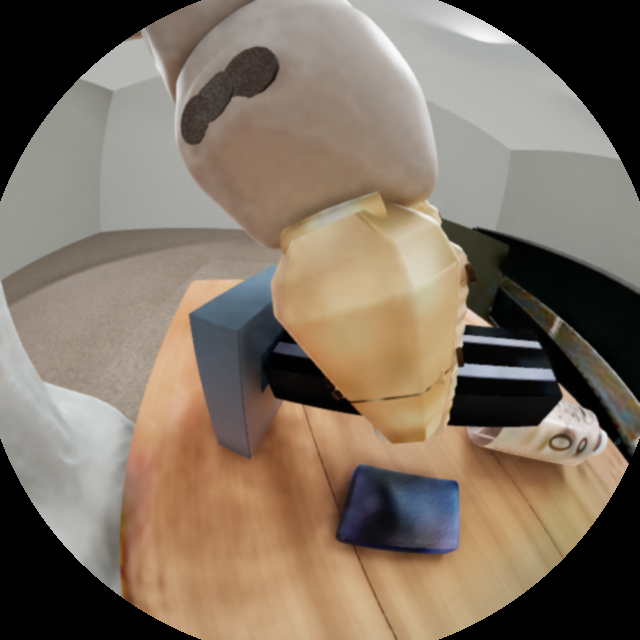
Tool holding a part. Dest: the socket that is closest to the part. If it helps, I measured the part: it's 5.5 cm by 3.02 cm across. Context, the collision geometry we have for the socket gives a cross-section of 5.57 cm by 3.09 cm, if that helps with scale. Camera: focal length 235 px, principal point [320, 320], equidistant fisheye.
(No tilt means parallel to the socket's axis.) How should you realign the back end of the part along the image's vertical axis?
Tilt it down
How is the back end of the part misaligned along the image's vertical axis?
Tilted up
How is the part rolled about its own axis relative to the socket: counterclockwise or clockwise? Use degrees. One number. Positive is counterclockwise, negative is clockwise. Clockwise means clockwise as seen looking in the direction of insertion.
+11
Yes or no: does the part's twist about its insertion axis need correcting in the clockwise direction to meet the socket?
Yes
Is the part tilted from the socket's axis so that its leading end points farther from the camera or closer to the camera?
Farther
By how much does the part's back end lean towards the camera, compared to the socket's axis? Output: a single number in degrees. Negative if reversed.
+10
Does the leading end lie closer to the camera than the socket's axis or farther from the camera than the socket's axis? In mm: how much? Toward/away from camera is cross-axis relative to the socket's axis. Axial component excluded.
Hard to tell from this view: probably between 4.0 mm closer and 6.0 mm farther. A closer look or another angle would help.
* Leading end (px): [286, 351]
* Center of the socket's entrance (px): [281, 349]
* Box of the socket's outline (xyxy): [261, 310, 298, 394]
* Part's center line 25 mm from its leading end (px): [323, 357]
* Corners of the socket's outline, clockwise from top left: [298, 310], [294, 346], [261, 394], [261, 354]
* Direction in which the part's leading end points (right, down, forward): [-0.95, -0.09, 0.31]
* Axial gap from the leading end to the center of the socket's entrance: 3.7 mm
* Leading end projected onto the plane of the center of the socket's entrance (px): [280, 349]
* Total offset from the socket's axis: 0.1 mm
